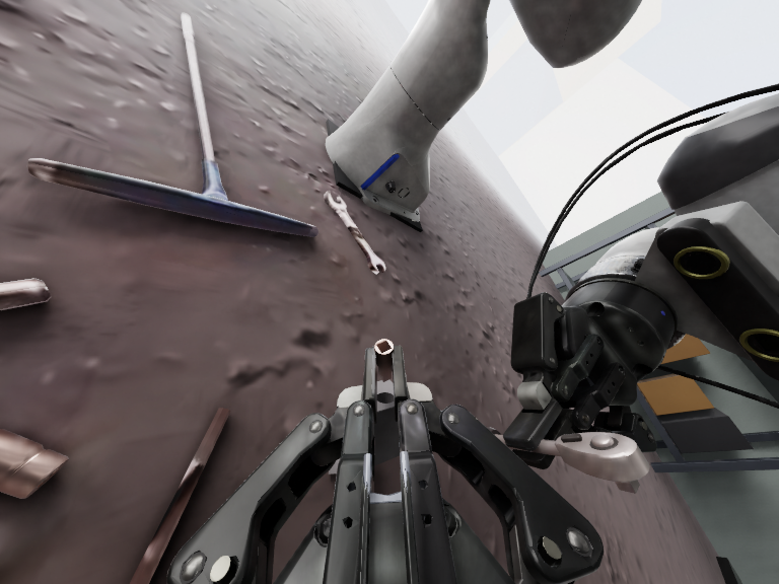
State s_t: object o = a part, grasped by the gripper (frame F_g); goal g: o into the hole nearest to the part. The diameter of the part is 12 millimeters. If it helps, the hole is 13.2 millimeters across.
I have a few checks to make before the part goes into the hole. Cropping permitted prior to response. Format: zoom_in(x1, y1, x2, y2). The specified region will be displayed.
zoom_in(330, 310, 460, 440)
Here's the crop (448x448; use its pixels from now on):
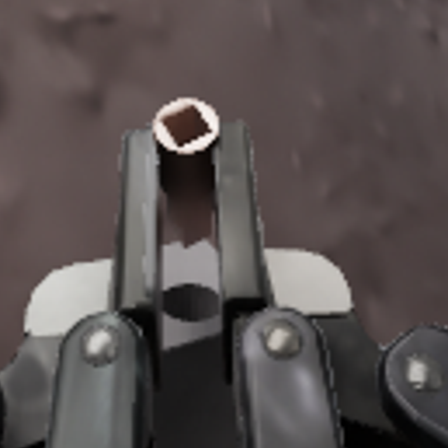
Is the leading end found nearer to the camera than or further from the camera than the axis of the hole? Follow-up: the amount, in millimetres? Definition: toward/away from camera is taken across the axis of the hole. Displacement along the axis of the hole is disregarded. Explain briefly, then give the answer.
Leading end at [191, 230], hole at [190, 301]
Gap along the axis ≈ 14.9 mm
Pushed straight in, it lands at [188, 300]
Its miss has a component of 1.8 px further from the camera
Scale that way ≈ 2.89 px/mm
Offset = 1.8 / 2.89 = 0.6 mm
So: further, 0.6 mm
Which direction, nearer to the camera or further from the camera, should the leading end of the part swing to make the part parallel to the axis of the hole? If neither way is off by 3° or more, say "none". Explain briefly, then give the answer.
If it were straight, the part would be seen about 62° from end-on
It's seen about 30° from end-on
Its rear end leans 62 - 30 = 32° nearer to the camera, so its leading end points further from the camera
So: nearer
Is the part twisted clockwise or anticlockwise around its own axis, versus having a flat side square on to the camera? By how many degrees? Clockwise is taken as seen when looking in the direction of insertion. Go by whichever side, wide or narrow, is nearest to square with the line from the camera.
anticlockwise, 25°
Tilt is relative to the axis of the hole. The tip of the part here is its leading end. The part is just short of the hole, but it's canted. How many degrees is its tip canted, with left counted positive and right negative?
-3°
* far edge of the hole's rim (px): [191, 283]
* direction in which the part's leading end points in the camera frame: [0.01, 0.76, 0.65]
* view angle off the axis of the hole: 58°
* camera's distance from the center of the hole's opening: 18.3 cm
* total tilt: 32°
